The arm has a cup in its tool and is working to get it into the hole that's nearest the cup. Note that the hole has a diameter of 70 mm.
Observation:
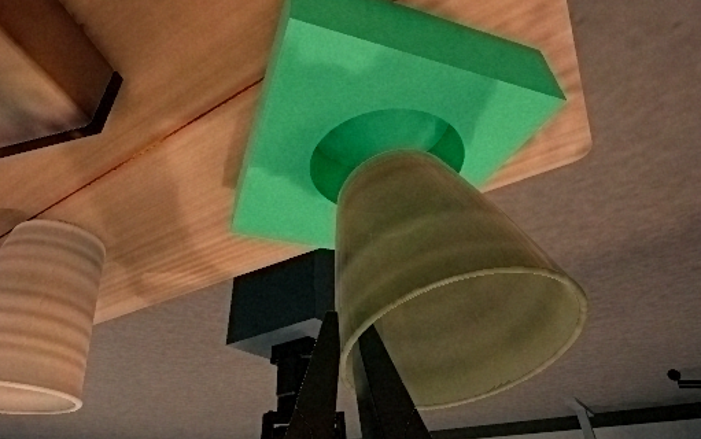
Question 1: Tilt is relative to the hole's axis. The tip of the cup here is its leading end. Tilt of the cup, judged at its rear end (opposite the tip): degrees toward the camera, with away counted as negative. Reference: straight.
12°

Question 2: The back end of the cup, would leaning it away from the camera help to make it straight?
Yes

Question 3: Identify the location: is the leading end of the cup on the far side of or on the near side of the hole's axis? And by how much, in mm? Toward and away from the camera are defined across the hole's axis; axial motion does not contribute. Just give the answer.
11 mm to the far side

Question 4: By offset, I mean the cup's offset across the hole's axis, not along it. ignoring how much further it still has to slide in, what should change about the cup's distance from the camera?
make it closer

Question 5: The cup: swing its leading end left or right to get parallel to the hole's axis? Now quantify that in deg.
10° right

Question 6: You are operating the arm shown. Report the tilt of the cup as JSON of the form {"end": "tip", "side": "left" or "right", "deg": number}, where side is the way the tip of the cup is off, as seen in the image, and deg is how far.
{"end": "tip", "side": "left", "deg": 10}

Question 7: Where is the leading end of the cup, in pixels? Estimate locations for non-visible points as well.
(393, 195)

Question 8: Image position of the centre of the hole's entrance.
(385, 168)

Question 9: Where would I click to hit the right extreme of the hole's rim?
(464, 156)

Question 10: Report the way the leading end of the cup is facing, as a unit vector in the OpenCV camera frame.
[-0.13, -0.65, 0.75]

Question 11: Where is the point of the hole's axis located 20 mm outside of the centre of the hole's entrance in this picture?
(390, 203)

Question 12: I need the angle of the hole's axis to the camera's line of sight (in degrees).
49

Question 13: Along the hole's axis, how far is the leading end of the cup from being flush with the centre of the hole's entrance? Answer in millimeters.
8 mm

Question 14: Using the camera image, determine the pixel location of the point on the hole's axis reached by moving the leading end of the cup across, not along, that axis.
(387, 181)

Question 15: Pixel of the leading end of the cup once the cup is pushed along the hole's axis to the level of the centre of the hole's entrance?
(391, 182)
